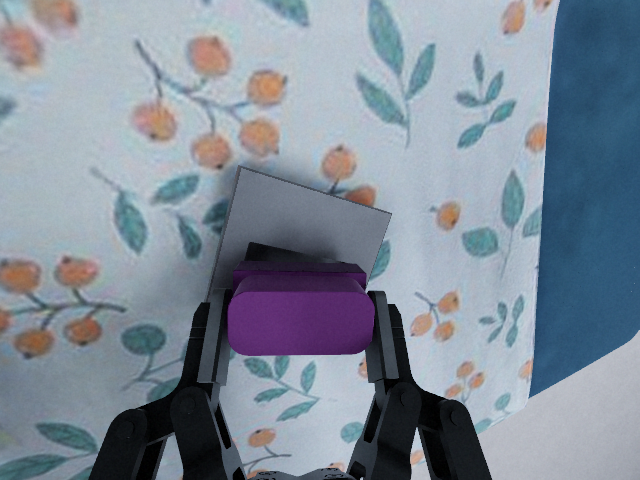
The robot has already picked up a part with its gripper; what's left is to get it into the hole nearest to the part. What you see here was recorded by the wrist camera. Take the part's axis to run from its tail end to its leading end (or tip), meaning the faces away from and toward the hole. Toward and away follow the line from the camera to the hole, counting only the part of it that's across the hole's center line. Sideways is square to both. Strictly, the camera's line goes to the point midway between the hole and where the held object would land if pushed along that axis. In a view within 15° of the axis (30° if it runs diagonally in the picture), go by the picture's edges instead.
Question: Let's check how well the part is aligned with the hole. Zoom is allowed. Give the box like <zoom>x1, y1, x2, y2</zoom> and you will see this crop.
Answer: <zoom>100, 200, 360, 460</zoom>
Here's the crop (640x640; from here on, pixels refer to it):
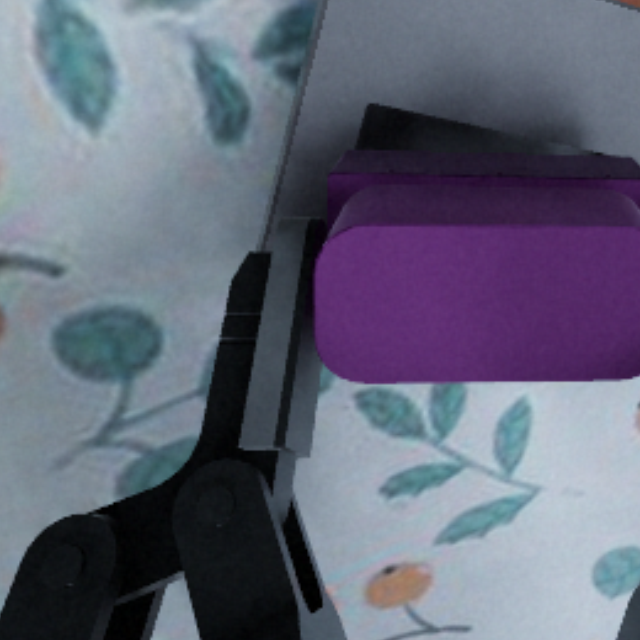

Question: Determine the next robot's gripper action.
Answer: Swing the part's tail end 7.4 degrees to the right and 10.7 degrees away from the viewer, pivoting on its leading end. Roll it 13.6 degrees clockwise, as seen from its tail end. Move the part 2 mm to the right. Then slide it straight in.

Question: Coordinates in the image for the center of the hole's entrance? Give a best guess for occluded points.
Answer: [487, 200]

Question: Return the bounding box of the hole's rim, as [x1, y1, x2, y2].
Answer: [328, 101, 630, 283]

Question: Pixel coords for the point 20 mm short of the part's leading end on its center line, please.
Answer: [493, 256]

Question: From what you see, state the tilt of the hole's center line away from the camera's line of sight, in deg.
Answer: 26.8

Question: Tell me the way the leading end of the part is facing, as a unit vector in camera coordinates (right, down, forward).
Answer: [-0.11, -0.16, 0.98]

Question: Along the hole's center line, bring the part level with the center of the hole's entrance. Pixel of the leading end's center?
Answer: [479, 204]

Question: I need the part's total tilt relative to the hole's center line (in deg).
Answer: 13.0
